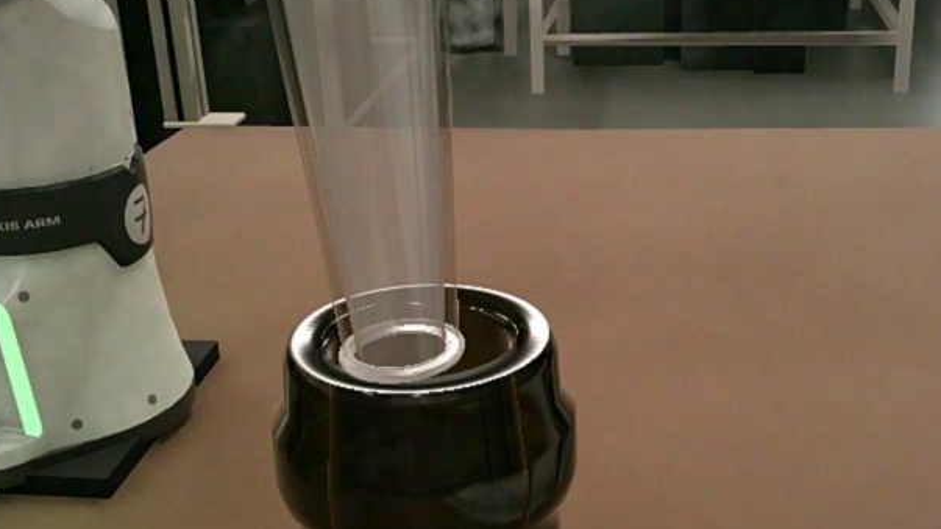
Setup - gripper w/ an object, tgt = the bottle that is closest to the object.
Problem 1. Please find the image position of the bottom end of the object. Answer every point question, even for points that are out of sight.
(402, 357)
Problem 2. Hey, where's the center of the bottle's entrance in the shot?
(419, 334)
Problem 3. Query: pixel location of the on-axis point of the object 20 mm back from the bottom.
(378, 161)
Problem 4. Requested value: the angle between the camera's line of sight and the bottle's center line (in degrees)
66
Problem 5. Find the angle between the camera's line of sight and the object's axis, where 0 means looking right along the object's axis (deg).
64
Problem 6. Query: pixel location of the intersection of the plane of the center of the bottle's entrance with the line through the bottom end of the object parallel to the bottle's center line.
(404, 382)
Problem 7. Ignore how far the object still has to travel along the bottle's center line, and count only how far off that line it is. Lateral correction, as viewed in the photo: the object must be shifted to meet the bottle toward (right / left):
Right
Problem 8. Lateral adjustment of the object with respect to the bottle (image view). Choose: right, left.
Right
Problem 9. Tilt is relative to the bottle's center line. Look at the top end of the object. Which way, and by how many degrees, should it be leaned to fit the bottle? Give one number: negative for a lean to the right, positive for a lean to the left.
-3°
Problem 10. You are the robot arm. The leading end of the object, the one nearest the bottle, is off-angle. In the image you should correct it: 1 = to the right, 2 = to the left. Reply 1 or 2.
2
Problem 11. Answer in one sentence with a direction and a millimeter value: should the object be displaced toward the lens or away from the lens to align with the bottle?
It should be displaced 11.0 mm away from the lens.
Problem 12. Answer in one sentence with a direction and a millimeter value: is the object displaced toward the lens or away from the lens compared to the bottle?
It is displaced 11.0 mm toward the lens.
